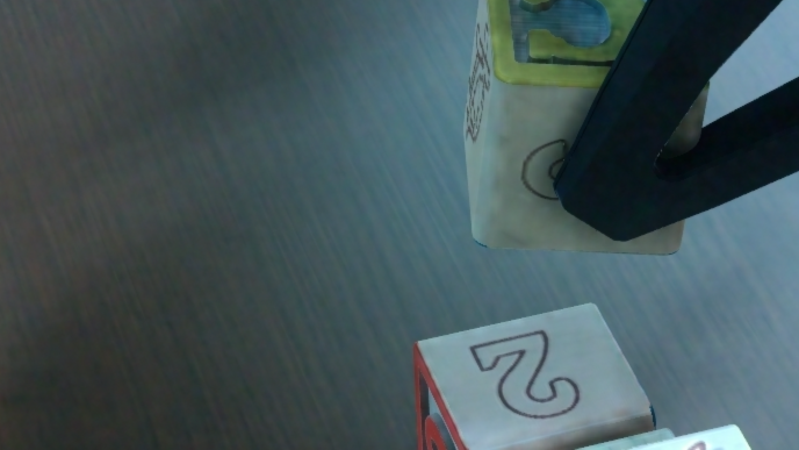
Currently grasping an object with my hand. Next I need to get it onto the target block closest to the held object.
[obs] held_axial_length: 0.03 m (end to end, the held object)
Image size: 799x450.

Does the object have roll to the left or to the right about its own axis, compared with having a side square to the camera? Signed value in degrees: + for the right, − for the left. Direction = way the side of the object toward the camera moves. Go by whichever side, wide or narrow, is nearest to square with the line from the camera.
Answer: +9.8

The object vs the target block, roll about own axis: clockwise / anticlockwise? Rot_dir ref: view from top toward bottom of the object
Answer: clockwise

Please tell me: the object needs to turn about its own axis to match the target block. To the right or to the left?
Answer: right
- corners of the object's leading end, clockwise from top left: (461, 120), (661, 129), (682, 258), (472, 249)
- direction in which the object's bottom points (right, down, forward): [-0.09, 0.78, 0.62]
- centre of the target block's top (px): (532, 373)
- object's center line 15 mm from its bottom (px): (581, 105)

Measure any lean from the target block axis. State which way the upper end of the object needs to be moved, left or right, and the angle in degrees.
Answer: Left, 7.4 degrees

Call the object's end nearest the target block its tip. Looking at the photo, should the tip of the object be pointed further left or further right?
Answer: It should be pointed further right.
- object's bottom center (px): (569, 187)

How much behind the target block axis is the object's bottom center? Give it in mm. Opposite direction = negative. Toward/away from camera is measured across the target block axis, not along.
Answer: -6
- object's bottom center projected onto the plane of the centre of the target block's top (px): (572, 399)

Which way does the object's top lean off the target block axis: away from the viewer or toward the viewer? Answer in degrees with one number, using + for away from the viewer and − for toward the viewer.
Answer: -1.5
